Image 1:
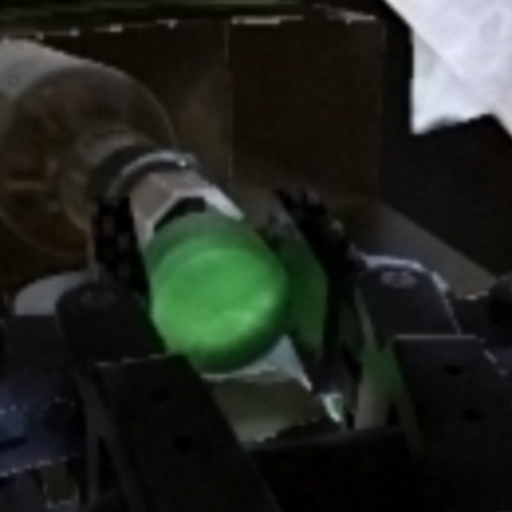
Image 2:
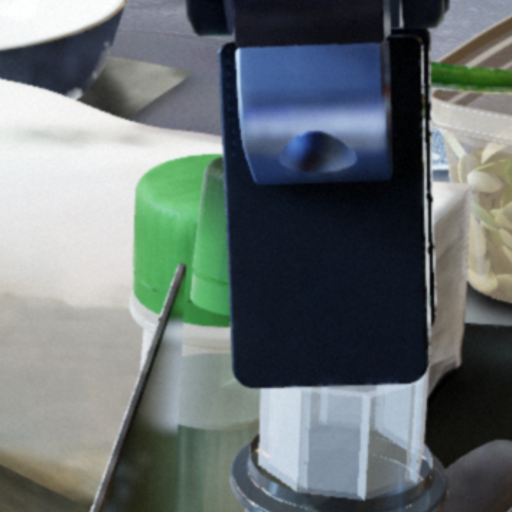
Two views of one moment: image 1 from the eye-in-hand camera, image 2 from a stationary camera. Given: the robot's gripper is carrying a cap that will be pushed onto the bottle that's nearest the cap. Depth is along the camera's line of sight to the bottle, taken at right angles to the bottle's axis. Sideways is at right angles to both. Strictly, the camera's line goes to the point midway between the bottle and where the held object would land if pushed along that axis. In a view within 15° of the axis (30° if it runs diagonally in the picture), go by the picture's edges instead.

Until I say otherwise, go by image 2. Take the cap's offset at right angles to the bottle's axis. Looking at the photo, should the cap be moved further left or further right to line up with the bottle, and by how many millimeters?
Further right, 5.9 mm

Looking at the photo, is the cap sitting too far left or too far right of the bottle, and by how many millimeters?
Too far left, 5.9 mm

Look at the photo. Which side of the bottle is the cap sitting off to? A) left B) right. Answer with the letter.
A

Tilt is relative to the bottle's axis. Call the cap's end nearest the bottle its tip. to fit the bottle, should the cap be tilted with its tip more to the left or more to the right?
right

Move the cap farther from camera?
No

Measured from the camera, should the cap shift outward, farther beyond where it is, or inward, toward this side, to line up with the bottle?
Inward

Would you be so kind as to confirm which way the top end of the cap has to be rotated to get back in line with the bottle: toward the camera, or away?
Toward

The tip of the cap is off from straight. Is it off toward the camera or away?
toward

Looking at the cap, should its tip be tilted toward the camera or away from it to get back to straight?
away
